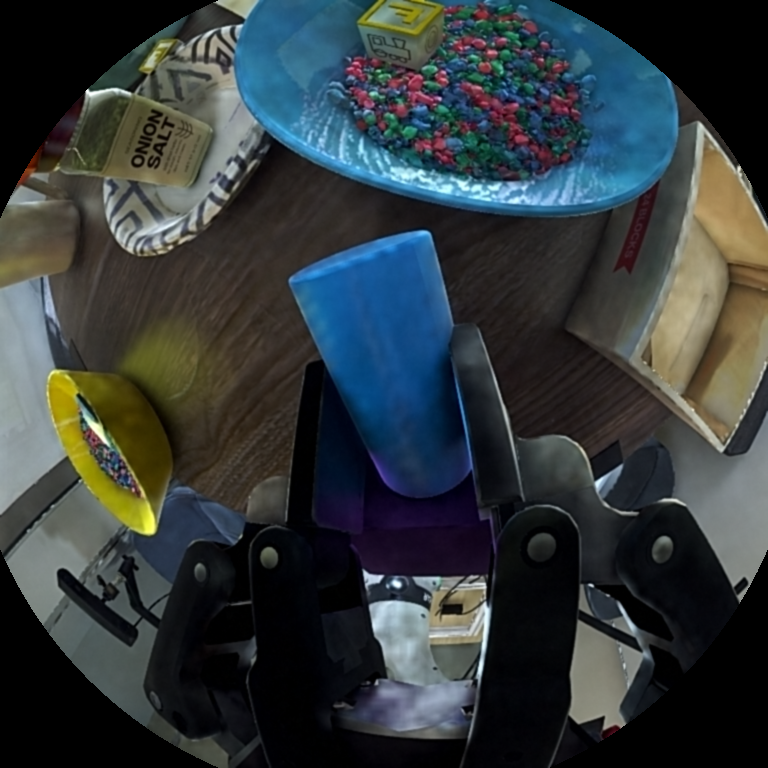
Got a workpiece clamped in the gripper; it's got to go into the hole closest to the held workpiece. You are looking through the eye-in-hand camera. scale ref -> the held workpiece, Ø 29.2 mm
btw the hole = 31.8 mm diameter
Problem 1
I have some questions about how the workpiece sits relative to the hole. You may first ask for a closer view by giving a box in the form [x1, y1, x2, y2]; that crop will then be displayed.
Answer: [210, 210, 670, 670]
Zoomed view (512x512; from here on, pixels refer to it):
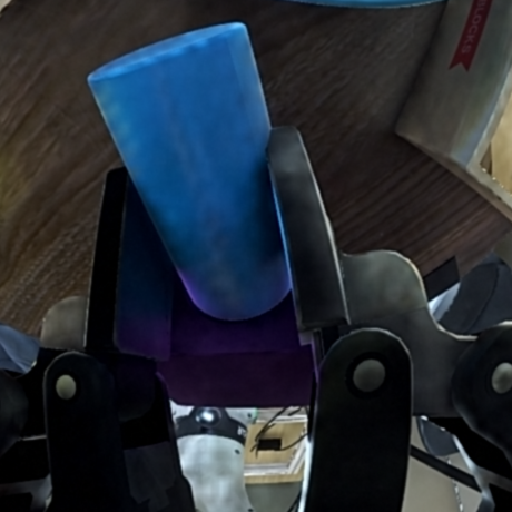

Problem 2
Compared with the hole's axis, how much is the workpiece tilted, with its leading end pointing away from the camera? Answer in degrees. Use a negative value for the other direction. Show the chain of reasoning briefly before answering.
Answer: Leading end at [241, 275]
50 mm back along its center line: [181, 94]
If it were straight, that would be at [184, 97]
The difference has a component of 4.0 px farther from the camera
At about 1.61 px/mm, that's 4.0 / 1.61 = 2.5 mm
Its back end leans asin(2.5 / 50) = 3° that way, so its leading end points closer to the camera
Answer: -3

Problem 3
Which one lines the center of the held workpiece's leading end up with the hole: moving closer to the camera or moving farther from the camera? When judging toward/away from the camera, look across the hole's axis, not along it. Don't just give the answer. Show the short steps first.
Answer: Leading end at [241, 275], hole at [238, 274]
Gap along the axis ≈ 2.4 mm
Pushed straight in, it lands at [243, 280]
Its miss has a component of 7.7 px closer to the camera
Scale that way ≈ 2.79 px/mm
Offset = 7.7 / 2.79 = 2.8 mm
Answer: farther
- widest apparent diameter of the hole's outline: 114 px
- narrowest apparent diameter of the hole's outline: 87 px
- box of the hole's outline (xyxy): [184, 233, 294, 323]
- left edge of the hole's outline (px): [183, 290]
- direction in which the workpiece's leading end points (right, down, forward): [0.30, 0.80, 0.52]
